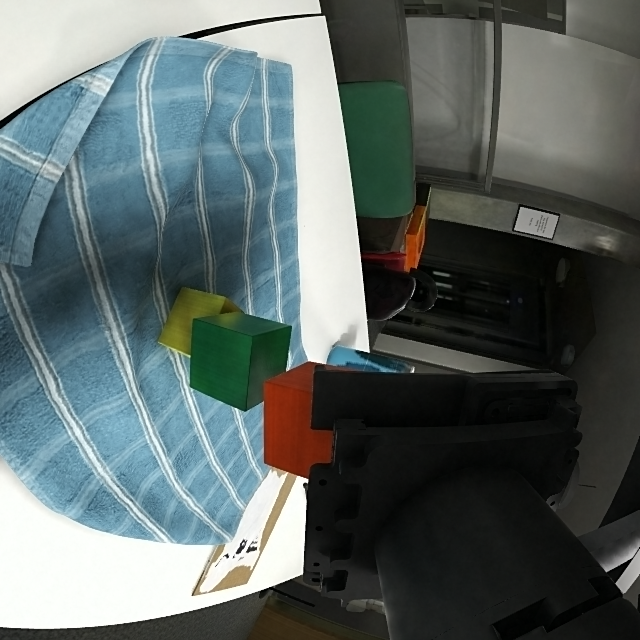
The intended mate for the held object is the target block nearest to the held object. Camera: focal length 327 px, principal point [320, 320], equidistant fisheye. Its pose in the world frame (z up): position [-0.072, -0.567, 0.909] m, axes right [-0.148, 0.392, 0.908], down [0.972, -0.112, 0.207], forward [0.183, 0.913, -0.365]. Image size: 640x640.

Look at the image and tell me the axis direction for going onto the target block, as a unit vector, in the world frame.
[0.00, 0.00, -1.00]

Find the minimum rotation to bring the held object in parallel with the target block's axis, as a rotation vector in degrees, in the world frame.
[-2, 6, 0]

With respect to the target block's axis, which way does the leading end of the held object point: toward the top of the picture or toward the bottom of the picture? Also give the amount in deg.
down, 4 deg

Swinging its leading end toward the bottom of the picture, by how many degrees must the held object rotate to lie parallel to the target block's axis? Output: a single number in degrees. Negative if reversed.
-4

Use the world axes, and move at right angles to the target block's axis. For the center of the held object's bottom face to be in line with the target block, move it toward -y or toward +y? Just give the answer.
+y

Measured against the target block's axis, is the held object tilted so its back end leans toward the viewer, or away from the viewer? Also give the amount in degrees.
toward, 5 deg

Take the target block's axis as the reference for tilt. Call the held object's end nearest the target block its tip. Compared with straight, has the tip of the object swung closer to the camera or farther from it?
farther

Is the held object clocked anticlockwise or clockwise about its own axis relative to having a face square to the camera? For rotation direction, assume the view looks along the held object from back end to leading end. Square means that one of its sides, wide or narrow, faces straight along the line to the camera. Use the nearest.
anticlockwise

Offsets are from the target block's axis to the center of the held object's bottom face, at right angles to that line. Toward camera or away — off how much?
12.4 mm toward the camera.

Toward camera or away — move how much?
12.4 mm away from the camera.

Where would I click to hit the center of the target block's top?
[270, 366]

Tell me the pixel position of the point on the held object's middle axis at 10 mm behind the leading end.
[301, 413]

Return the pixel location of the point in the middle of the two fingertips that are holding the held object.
[323, 410]

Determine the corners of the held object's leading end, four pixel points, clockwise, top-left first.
[262, 381], [308, 360], [304, 430], [263, 464]

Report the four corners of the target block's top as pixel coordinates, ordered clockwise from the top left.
[252, 336], [292, 325], [284, 389], [245, 413]

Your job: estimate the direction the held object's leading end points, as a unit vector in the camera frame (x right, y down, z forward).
[-0.90, -0.11, 0.42]

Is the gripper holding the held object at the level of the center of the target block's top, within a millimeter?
no

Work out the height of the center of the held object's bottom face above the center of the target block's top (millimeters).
26.0 mm

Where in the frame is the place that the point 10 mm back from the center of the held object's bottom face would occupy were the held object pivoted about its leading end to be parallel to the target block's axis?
[301, 415]

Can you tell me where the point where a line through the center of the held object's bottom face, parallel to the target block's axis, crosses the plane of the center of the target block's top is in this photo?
[250, 396]

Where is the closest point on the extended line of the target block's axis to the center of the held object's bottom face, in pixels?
[305, 377]
